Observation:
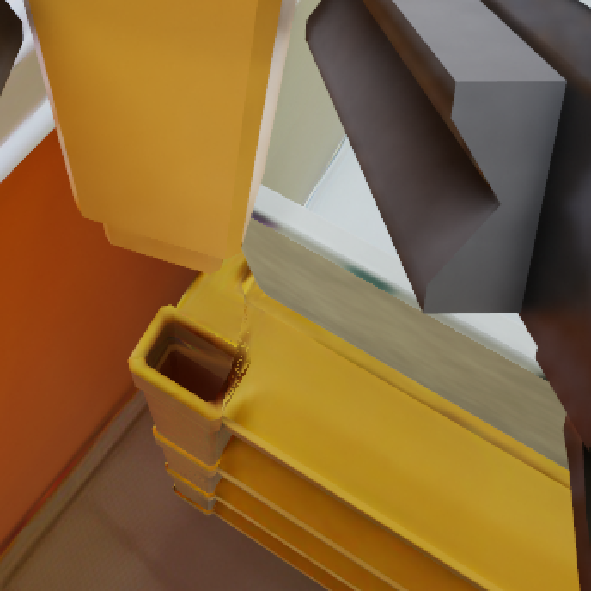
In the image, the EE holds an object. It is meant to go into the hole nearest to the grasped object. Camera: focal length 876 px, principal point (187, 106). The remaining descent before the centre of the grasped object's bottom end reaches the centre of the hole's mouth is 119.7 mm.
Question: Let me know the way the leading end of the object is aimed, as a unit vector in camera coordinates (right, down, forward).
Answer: [-0.01, 0.50, 0.87]

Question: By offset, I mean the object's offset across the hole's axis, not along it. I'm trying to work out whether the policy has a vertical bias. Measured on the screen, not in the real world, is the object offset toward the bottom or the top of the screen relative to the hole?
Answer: Top

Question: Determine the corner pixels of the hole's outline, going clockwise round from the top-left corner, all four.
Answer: (168, 318), (237, 359), (211, 405), (141, 362)

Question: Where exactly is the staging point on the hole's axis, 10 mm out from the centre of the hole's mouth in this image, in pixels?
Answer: (189, 354)

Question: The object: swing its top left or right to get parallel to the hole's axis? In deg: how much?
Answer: left, 1°

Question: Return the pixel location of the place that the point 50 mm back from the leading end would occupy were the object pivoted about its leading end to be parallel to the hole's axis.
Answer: (162, 121)

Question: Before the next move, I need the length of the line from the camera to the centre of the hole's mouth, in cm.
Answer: 30.7 cm

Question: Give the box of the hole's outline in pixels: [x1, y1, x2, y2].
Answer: [141, 318, 237, 405]

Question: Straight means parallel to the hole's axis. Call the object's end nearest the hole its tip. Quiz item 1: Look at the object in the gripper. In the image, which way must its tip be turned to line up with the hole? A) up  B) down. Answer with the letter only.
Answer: A

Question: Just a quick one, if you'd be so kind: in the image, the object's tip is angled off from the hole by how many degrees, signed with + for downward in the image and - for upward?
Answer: +2°

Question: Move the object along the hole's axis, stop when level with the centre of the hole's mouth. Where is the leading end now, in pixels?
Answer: (182, 350)

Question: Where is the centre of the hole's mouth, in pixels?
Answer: (189, 361)

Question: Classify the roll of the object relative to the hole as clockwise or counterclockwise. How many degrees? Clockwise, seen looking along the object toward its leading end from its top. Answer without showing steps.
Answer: counterclockwise, 14°

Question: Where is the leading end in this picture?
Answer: (171, 225)
